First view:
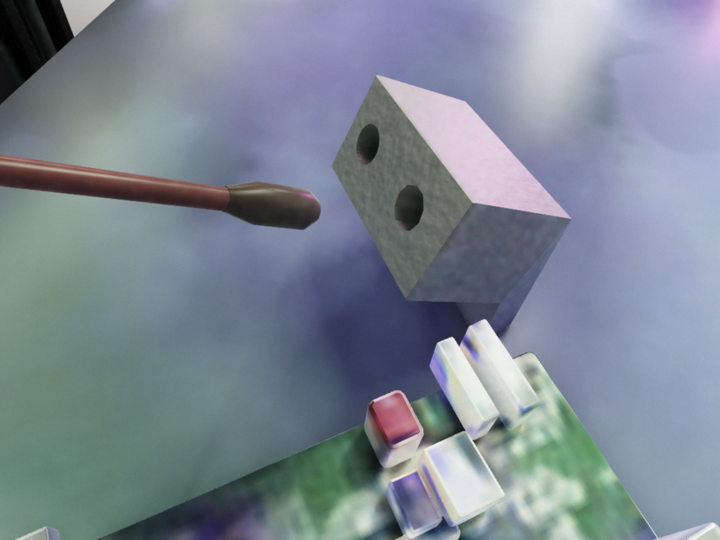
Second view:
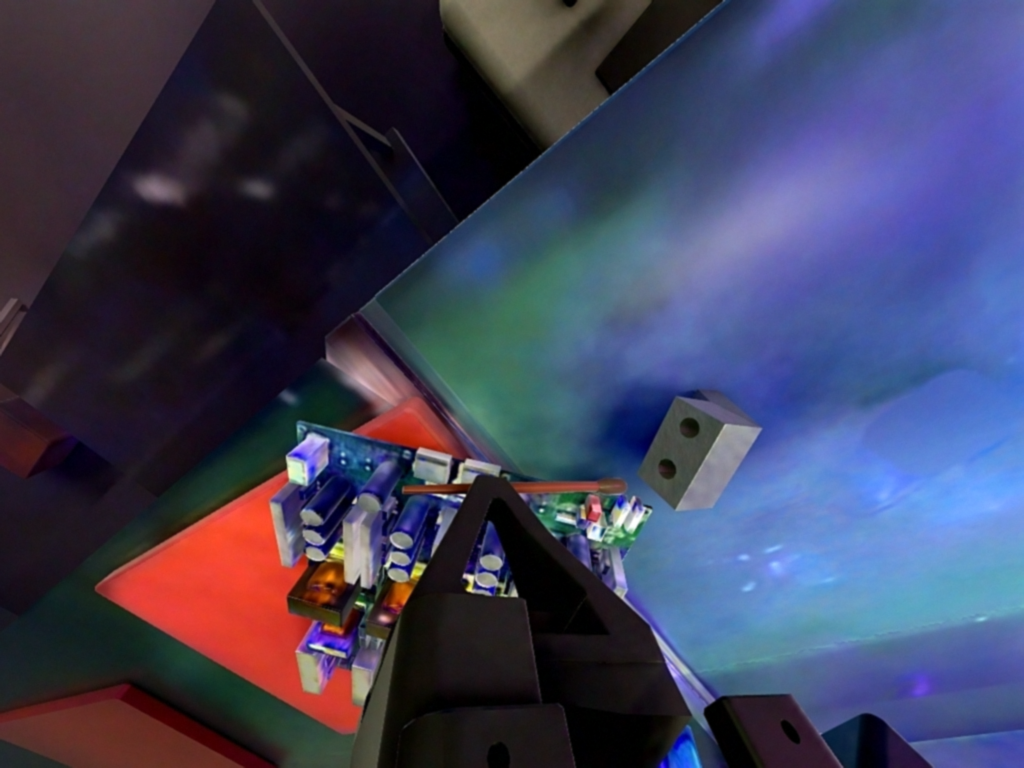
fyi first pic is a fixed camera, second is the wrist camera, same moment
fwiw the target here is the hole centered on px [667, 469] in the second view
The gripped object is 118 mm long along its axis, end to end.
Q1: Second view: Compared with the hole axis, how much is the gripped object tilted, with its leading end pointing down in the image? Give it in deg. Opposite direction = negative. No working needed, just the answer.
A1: 0.5
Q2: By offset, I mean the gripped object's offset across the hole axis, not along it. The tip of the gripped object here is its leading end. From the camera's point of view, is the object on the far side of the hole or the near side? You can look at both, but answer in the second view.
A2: The far side
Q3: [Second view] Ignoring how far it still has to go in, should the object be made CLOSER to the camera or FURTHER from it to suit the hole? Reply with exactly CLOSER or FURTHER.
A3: CLOSER
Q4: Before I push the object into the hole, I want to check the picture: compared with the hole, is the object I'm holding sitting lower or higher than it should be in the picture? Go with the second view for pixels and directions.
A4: lower
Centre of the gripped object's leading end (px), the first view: (315, 210)
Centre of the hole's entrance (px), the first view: (408, 207)
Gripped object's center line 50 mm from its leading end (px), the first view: (49, 176)
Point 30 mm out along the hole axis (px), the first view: (306, 192)
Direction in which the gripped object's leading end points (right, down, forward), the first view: [0.83, 0.05, 0.55]
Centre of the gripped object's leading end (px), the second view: (623, 486)
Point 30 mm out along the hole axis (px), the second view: (631, 468)
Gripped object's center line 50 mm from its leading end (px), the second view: (548, 487)
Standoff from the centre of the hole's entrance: 32.4 mm
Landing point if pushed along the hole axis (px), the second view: (663, 485)
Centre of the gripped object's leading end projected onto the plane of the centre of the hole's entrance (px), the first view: (430, 225)
